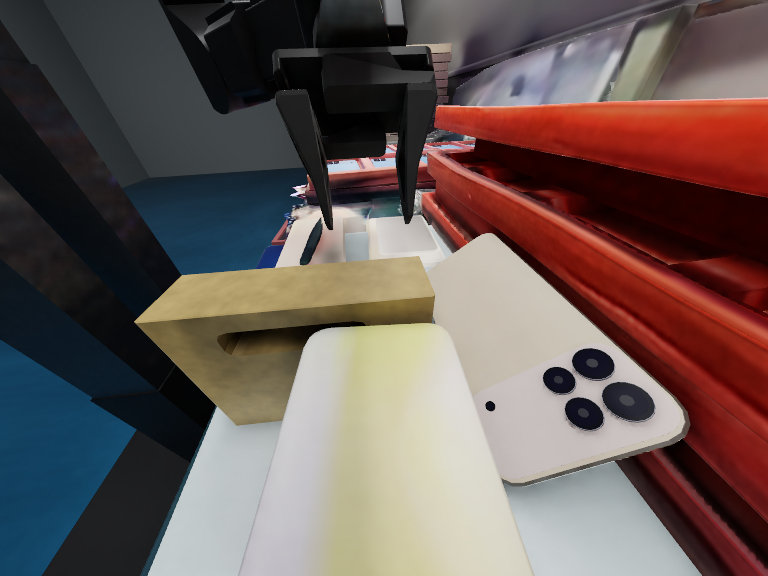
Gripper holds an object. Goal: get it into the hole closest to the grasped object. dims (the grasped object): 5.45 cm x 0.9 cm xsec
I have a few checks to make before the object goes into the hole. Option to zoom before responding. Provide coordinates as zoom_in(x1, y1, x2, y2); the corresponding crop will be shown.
zoom_in(210, 106, 680, 576)
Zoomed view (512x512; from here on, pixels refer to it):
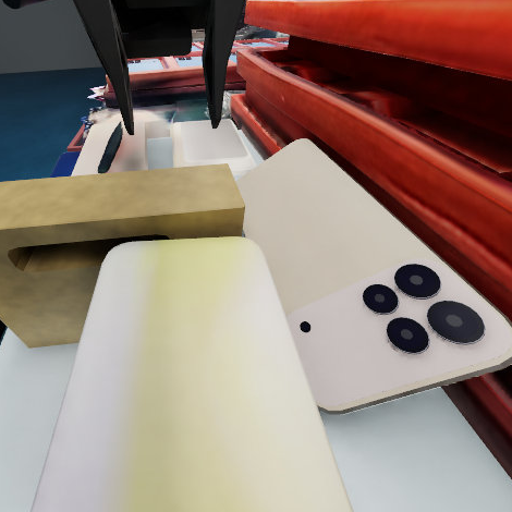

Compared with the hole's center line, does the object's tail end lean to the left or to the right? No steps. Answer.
Left

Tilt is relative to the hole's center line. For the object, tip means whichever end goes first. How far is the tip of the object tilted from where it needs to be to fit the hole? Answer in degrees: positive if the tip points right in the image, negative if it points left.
+3°

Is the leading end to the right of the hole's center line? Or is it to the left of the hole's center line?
Right

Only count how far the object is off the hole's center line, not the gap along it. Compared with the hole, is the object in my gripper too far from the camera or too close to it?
It's too close to the camera.

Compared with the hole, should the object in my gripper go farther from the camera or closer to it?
It should go farther from the camera.
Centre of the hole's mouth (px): (93, 253)
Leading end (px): (183, 243)
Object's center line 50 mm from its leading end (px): (187, 419)
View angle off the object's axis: 47°
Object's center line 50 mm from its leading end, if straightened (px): (200, 419)
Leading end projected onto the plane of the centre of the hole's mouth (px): (183, 237)
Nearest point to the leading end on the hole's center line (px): (91, 260)
